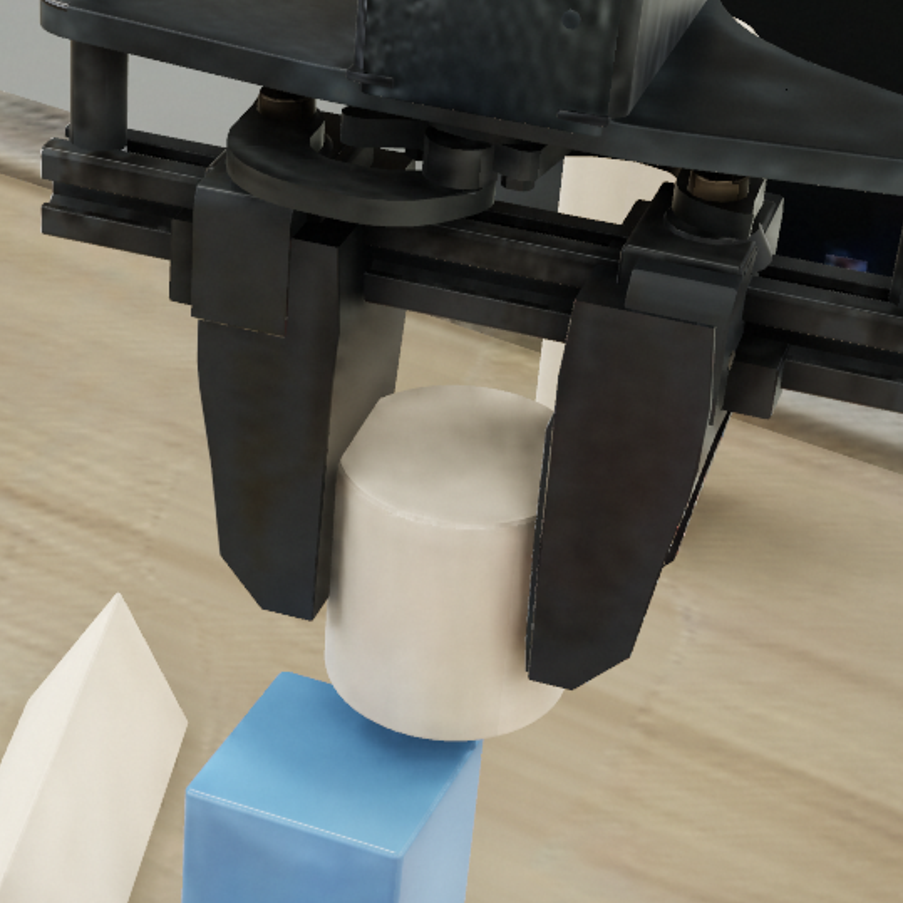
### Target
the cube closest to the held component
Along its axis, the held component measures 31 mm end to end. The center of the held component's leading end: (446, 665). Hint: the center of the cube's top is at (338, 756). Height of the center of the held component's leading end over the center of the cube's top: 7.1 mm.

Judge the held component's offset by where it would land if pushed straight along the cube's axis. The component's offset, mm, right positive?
11.7 mm

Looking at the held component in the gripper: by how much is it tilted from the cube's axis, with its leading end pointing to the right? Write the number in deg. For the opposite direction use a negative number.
1

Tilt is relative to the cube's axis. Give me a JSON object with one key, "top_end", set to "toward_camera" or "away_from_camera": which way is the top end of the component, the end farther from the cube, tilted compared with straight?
{"top_end": "toward_camera"}

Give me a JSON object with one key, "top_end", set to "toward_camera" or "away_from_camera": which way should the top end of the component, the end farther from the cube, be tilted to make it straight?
{"top_end": "away_from_camera"}

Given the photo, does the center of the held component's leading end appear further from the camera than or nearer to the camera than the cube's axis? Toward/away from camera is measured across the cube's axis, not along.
Further
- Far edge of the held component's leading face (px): (450, 593)
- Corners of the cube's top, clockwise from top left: (281, 665), (488, 726), (401, 858), (180, 789)
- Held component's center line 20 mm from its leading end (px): (457, 529)
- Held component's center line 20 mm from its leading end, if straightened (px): (461, 521)
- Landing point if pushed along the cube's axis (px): (441, 714)
